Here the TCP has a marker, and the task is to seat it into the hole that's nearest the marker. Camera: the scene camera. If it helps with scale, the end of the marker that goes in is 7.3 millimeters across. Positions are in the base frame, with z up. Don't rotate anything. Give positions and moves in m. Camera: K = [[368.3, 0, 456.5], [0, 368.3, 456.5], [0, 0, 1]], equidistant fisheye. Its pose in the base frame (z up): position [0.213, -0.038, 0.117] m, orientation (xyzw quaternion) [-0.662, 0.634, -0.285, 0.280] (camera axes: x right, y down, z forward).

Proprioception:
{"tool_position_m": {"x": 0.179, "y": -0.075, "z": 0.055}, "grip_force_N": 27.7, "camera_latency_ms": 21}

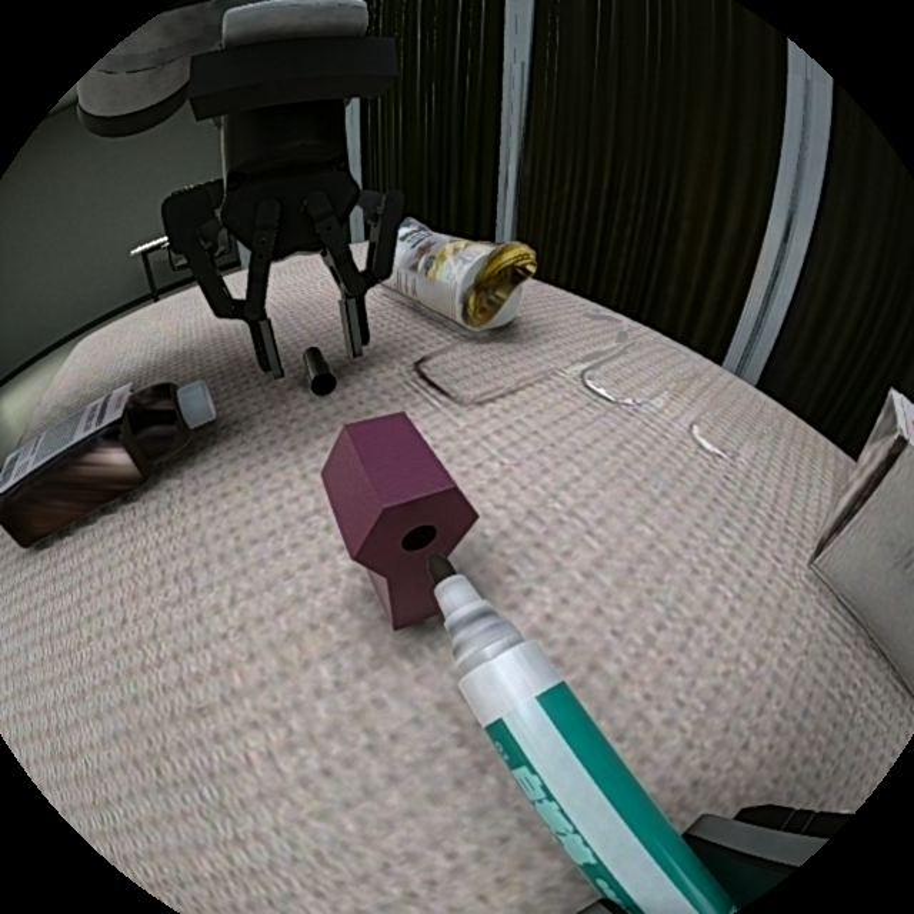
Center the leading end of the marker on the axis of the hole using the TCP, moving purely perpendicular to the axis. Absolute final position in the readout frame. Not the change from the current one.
{"x": 0.179, "y": -0.075, "z": 0.053}
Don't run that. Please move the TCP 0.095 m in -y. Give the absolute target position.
{"x": 0.179, "y": -0.170, "z": 0.055}
